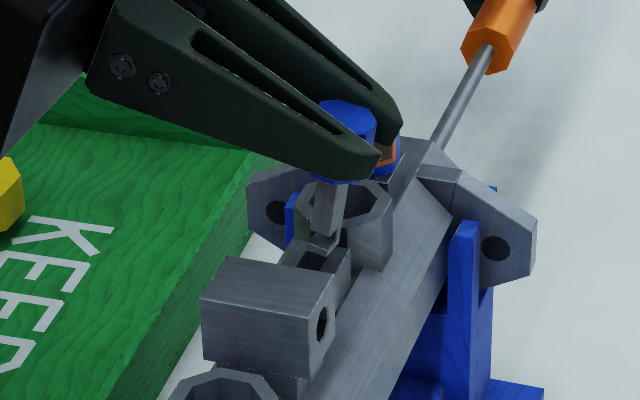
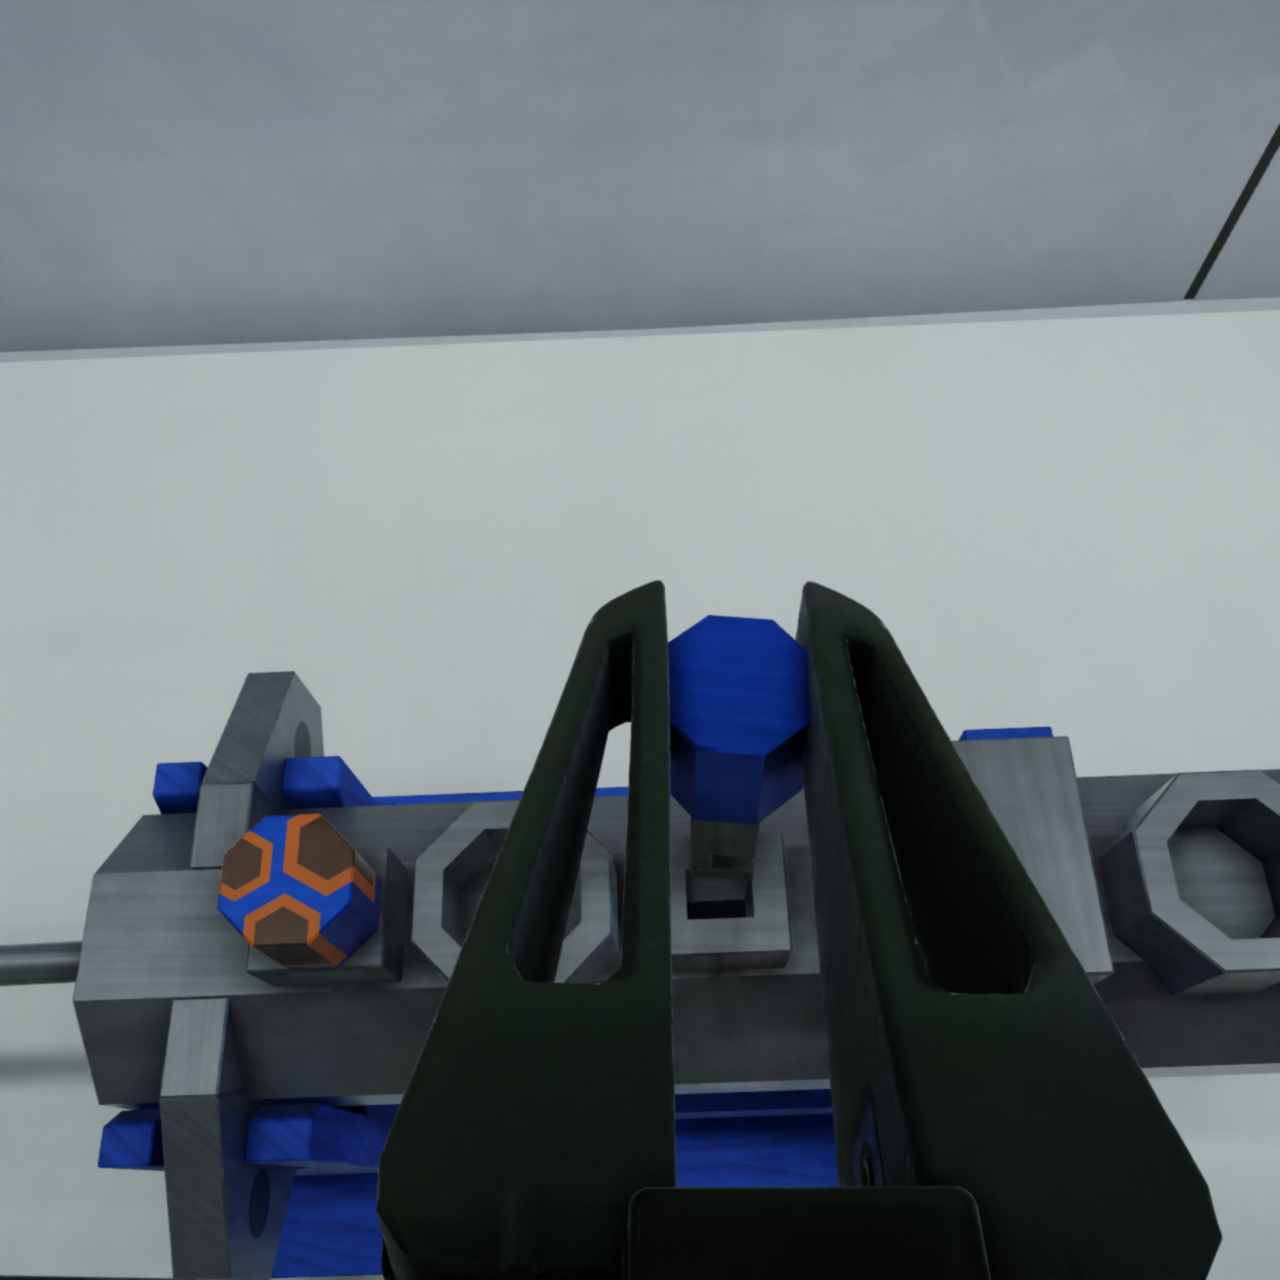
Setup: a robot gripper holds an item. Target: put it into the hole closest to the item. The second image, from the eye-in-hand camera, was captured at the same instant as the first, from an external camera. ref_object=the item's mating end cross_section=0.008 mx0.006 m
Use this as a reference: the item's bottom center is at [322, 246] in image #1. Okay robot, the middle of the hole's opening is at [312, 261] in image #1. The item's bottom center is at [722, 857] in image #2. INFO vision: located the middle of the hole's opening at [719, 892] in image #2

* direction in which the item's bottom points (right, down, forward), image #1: [-0.13, 0.80, 0.59]
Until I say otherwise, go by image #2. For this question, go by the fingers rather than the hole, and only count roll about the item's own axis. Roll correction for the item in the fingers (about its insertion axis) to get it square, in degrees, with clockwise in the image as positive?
-5°
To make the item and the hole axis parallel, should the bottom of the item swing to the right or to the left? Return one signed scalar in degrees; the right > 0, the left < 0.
1
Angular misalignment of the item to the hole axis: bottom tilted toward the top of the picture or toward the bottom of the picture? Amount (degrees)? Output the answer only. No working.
9° down
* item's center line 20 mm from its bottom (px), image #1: [332, 186]
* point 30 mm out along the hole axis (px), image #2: [725, 829]
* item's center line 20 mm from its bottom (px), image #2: [728, 784]
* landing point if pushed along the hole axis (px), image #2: [721, 868]
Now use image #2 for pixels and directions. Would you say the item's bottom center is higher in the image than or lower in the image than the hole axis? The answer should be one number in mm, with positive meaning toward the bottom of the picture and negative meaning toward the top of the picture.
-3.3
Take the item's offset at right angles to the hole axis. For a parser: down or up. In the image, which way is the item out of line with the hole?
up
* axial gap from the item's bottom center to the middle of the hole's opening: 5.8 mm
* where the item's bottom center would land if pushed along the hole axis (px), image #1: [323, 264]
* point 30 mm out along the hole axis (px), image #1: [309, 166]
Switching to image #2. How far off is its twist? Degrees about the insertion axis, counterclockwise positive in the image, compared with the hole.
-8
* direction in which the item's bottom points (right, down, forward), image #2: [0.03, 0.56, 0.83]
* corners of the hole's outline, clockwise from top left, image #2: [684, 868], [750, 866], [754, 917], [687, 920]
